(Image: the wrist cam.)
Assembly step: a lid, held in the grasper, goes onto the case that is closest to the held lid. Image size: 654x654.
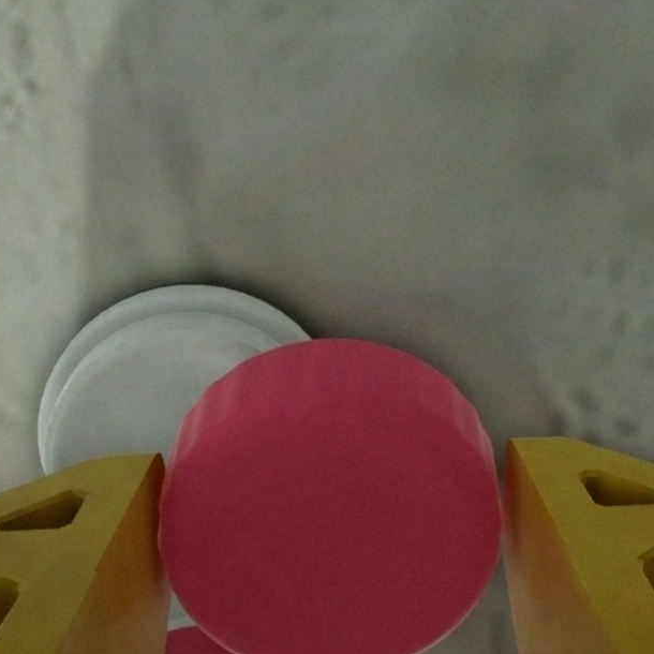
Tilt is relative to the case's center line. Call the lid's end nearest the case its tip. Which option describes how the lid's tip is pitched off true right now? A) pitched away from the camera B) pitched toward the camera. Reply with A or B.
B

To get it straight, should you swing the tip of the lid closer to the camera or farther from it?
farther

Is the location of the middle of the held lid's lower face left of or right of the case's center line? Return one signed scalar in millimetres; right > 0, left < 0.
13.5

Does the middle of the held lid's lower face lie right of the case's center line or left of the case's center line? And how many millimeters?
13.5 mm right

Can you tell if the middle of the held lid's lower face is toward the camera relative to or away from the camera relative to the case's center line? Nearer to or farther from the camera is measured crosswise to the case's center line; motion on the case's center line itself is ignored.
Toward

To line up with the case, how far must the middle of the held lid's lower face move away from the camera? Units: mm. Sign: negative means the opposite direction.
4.2

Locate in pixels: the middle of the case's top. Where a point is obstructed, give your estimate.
(184, 462)

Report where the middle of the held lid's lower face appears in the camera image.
(331, 481)

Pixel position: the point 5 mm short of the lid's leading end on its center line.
(331, 518)

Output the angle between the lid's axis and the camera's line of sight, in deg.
36

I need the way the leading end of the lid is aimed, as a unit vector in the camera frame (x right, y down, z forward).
[-0.05, -0.30, 0.95]

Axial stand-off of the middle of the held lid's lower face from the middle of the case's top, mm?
8.6 mm

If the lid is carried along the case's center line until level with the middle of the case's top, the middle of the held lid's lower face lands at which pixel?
(331, 435)
